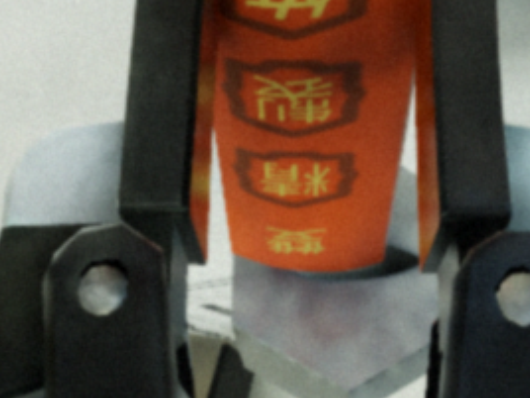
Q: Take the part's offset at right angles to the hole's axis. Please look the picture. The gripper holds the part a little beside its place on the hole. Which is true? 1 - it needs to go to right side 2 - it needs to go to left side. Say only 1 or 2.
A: 1
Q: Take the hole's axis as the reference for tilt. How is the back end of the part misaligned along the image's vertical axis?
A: Tilted up
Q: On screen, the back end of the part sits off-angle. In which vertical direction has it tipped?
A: Up
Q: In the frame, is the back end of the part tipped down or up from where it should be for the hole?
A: up
